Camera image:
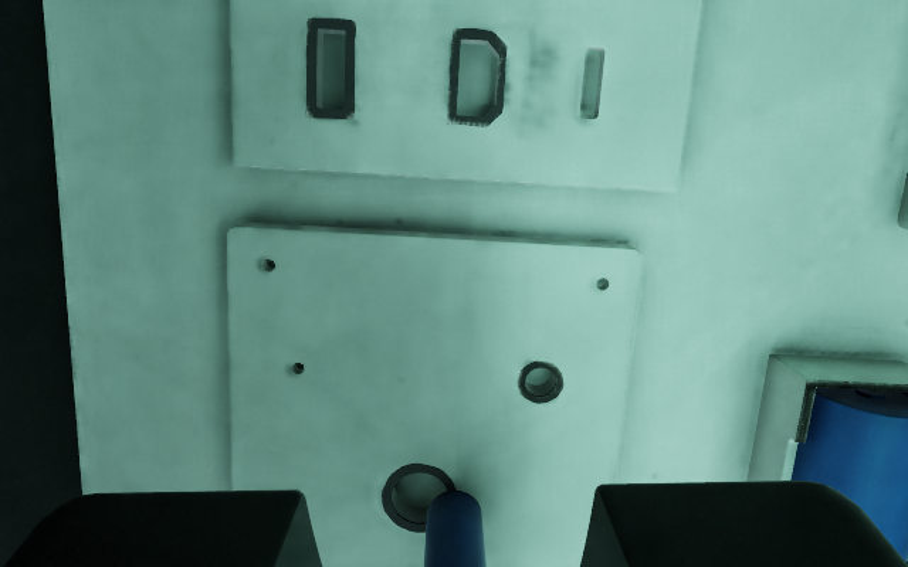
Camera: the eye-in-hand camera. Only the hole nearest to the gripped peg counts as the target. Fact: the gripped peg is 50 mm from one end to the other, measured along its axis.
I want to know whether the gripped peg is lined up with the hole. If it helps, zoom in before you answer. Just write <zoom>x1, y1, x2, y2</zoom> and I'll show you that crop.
<zoom>330, 327, 570, 567</zoom>
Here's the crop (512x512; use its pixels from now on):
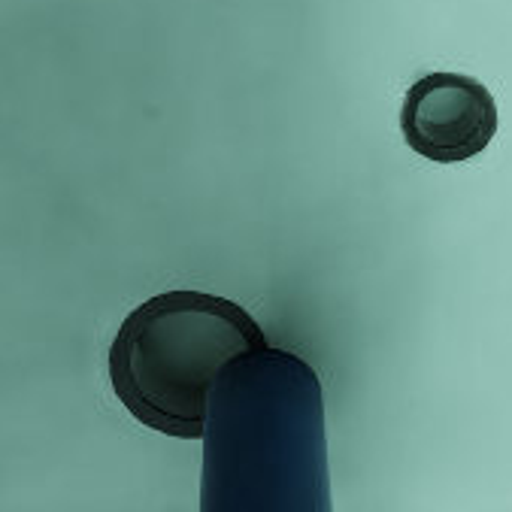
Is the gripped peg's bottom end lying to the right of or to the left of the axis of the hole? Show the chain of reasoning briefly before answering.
Leading end at (264, 399), hole at (190, 366)
Gap along the axis ≈ 1.7 mm
Pushed straight in, it lands at (264, 392)
Its miss has a component of 74.3 px to the right
Scale that way ≈ 7.29 px/mm
Offset = 74.3 / 7.29 = 10.2 mm
=> Right
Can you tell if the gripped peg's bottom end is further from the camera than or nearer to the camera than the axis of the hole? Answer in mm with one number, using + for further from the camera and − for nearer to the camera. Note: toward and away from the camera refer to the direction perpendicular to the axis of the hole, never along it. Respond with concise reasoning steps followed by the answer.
Leading end at (264, 399), hole at (190, 366)
Gap along the axis ≈ 1.7 mm
Pushed straight in, it lands at (264, 392)
Its miss has a component of 24.1 px further from the camera
Scale that way ≈ 6.53 px/mm
Offset = 24.1 / 6.53 = 3.7 mm
=> 3.7
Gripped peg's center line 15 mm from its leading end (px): (265, 466)
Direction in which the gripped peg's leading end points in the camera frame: [-0.01, -0.20, 0.98]
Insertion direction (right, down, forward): [-0.01, -0.22, 0.97]
